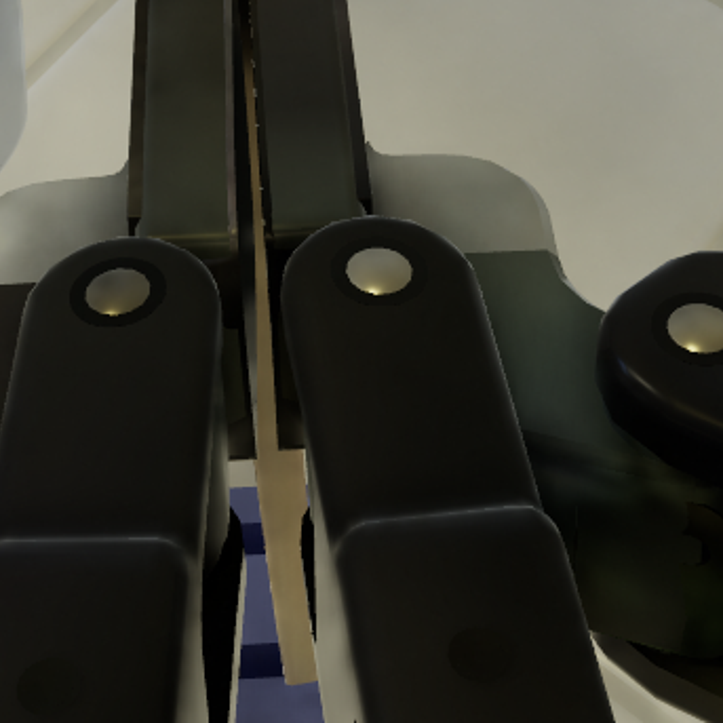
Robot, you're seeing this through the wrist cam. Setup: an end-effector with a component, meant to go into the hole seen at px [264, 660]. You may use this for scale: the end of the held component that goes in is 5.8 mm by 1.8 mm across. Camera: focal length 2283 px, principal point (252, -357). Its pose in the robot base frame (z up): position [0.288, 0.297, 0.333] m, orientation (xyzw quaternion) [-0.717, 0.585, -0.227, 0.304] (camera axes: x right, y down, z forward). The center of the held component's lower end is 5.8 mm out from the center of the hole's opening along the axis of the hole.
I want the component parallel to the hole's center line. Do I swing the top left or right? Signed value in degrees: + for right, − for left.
1
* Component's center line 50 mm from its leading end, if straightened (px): (299, 511)
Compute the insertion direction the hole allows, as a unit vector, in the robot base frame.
[0.00, 0.00, -1.00]
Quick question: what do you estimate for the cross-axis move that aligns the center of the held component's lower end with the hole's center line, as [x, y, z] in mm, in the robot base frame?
[3.2, 6.2, 0.0]
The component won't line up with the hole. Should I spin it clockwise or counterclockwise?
Spin it 6° clockwise.
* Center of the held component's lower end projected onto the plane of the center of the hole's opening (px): (305, 694)
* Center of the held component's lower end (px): (305, 678)
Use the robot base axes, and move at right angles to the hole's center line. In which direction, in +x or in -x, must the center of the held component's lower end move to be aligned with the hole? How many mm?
+x, 3.2 mm
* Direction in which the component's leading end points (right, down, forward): [0.05, 0.69, 0.72]
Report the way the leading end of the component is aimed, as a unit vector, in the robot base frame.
[0.02, -0.01, -1.00]
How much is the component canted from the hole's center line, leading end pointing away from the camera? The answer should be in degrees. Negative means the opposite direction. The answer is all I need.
1
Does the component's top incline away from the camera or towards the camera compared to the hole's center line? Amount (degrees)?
Towards, 1 degree
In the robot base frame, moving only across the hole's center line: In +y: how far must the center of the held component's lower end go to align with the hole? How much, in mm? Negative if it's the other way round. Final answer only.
6.2
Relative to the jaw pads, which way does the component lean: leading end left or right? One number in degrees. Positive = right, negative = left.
0
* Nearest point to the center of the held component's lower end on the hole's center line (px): (263, 643)
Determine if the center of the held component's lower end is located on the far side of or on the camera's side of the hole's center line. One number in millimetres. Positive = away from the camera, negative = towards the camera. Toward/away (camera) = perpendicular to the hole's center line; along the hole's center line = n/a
-4.7
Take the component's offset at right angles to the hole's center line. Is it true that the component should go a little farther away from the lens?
Yes
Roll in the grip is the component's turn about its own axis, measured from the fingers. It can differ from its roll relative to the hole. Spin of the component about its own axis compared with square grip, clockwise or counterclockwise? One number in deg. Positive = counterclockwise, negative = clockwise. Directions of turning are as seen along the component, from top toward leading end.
6
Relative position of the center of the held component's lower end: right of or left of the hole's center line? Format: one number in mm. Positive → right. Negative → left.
5.1
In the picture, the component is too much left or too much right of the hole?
Too much right
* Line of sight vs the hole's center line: 21 degrees
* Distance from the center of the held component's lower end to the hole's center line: 7.0 mm
